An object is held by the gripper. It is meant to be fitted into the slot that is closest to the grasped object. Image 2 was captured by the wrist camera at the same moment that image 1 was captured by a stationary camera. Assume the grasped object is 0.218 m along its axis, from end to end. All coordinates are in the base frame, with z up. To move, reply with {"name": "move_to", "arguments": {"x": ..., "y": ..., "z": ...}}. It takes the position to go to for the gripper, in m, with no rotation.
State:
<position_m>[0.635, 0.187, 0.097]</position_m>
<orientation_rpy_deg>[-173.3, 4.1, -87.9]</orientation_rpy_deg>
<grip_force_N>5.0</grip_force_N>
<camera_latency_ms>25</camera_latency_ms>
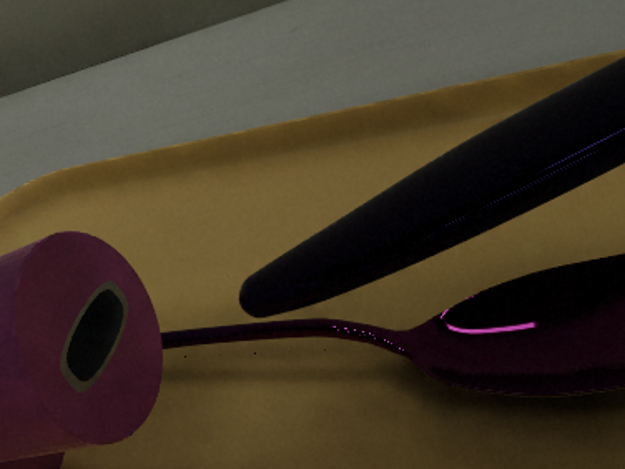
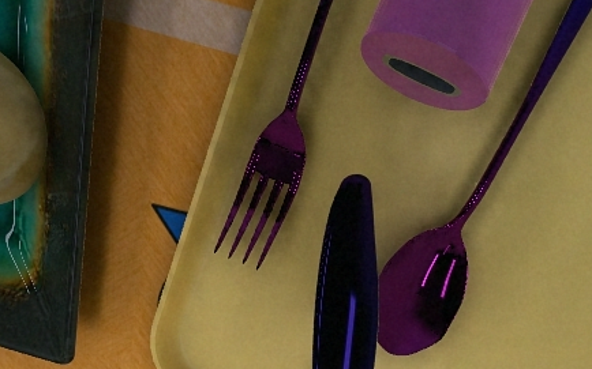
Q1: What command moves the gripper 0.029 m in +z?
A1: {"name": "move_to", "arguments": {"x": 0.635, "y": 0.187, "z": 0.126}}
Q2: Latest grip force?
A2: 5.0 N
